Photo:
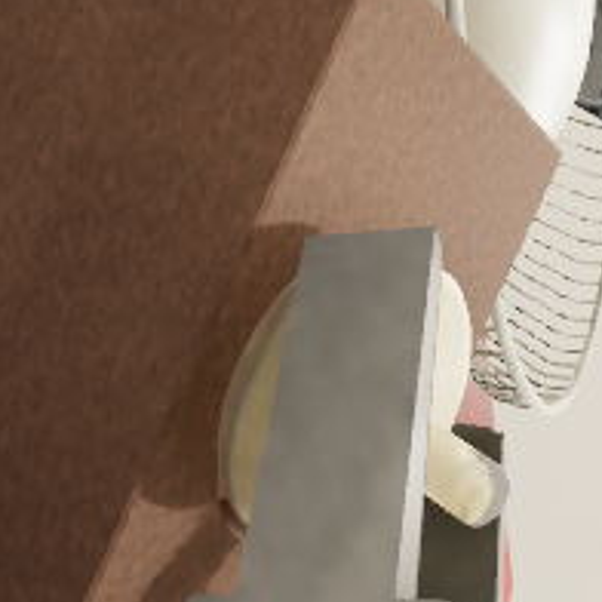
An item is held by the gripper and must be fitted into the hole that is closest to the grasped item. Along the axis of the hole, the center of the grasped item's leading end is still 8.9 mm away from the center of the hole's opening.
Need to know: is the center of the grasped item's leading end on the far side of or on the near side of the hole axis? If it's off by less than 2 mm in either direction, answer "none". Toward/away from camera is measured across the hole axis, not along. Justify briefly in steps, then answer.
Leading end at (317, 385), hole at (311, 417)
Gap along the axis ≈ 8.9 mm
Pushed straight in, it lands at (267, 360)
Its miss has a component of 65.2 px to the near side
Scale that way ≈ 3.47 px/mm
Offset = 65.2 / 3.47 = 18.8 mm
Answer: near side

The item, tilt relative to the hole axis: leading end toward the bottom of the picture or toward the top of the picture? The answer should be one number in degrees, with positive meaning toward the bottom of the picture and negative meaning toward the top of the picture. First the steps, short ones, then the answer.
Leading end at (317, 385)
20 mm back along its center line: (441, 446)
If it were straight, that would be at (441, 449)
The difference has a component of 2.6 px toward the top of the picture
At about 7.99 px/mm, that's 2.6 / 7.99 = 0.3 mm
Its tail end leans asin(0.3 / 20) = 1° that way, so its leading end points toward the bottom of the picture
Answer: 1

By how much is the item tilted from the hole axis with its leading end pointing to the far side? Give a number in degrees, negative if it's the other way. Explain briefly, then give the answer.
If it were straight, the item would be seen about 61° from end-on
It's seen about 60° from end-on
Its tail end leans 61 - 60 = 1° to the near side, so its leading end points to the far side
Answer: 1

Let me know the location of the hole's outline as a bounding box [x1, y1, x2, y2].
[216, 290, 392, 541]

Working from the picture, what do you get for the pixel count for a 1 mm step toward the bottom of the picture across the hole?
6.5
